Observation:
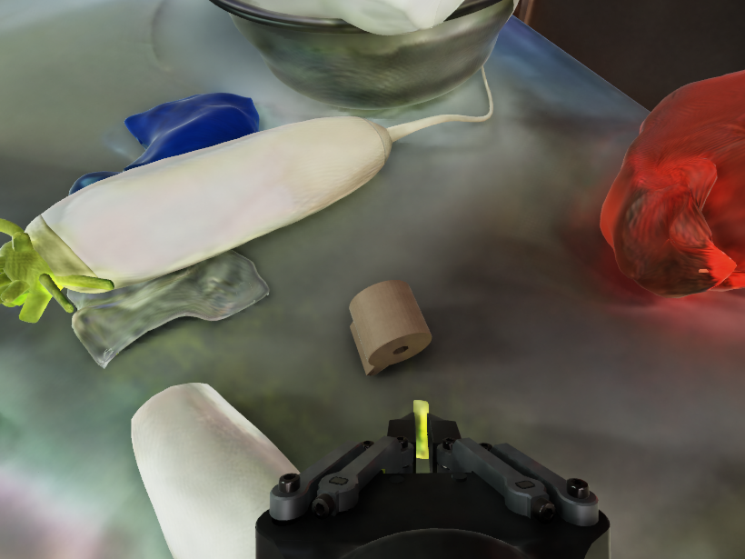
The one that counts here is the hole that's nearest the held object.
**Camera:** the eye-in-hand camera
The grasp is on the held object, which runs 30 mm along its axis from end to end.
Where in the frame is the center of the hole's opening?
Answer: (400, 350)
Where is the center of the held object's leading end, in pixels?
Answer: (420, 399)
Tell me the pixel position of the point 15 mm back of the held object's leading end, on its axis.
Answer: (420, 428)
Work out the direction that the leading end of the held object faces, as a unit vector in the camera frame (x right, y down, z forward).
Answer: [0.01, -0.87, 0.49]
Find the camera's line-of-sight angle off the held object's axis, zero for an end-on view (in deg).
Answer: 78°
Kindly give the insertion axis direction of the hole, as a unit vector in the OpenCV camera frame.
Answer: [-0.36, -0.80, 0.48]
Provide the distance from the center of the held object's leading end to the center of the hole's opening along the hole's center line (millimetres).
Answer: 32.2 mm
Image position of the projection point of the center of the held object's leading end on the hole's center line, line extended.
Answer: (420, 401)
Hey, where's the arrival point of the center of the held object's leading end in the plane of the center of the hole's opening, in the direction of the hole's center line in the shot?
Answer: (399, 348)
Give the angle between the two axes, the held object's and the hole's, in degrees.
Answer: 22°
